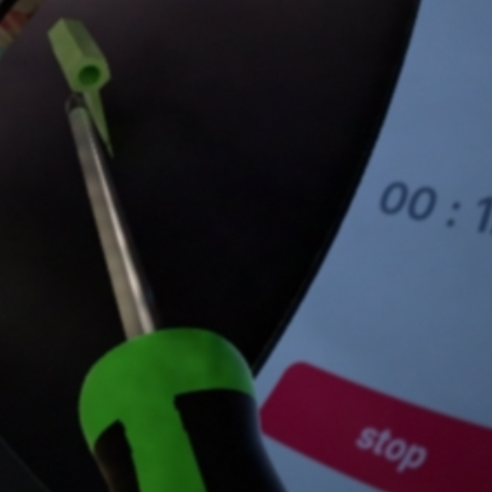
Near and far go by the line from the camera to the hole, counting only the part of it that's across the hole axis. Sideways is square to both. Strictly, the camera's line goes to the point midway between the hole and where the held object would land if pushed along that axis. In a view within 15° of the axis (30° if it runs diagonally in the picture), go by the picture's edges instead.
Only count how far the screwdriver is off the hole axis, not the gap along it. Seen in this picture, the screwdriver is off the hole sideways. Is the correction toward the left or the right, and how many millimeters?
Toward the right, 8 mm
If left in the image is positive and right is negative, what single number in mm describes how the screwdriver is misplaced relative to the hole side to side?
+8 mm
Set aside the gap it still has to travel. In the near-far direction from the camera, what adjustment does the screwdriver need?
Move it nearer the camera.
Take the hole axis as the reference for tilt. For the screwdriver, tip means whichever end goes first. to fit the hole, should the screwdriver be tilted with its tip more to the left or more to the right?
left
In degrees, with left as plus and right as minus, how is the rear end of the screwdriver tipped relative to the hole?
+3°
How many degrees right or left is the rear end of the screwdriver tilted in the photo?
3° left.
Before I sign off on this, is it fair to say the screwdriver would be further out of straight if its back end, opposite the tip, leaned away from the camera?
No
